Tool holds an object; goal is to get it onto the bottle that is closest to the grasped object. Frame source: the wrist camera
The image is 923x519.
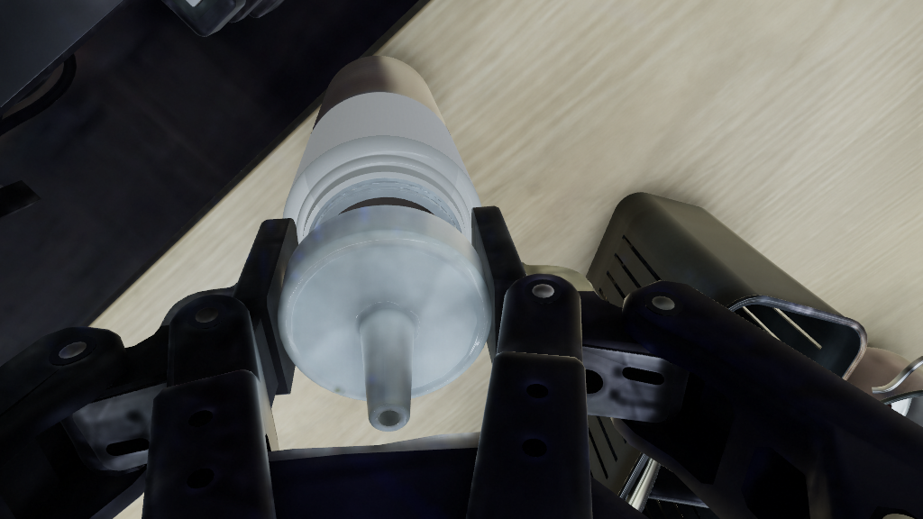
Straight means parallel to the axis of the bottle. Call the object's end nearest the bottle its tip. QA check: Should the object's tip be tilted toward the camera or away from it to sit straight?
The tip should be tilted 5° away from the camera.

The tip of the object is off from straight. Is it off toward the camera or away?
toward
